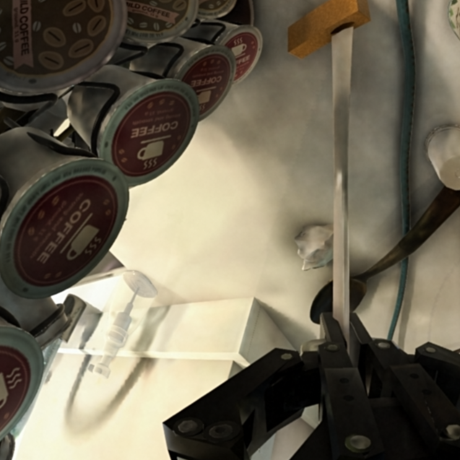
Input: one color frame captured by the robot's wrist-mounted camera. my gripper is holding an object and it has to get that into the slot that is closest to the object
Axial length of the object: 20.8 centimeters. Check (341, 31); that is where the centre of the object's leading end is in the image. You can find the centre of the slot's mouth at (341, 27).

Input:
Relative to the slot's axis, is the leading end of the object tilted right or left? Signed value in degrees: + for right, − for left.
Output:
0.6
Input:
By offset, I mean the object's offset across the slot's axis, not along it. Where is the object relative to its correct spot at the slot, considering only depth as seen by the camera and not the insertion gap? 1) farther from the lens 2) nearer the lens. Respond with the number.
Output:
1
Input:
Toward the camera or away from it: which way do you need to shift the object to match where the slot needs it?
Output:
Toward
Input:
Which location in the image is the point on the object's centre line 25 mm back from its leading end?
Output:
(344, 61)
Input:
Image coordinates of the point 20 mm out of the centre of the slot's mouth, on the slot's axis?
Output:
(343, 51)
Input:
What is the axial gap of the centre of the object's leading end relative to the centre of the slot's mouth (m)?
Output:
0.0014 m
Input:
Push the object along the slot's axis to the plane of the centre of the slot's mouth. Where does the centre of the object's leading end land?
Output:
(341, 29)
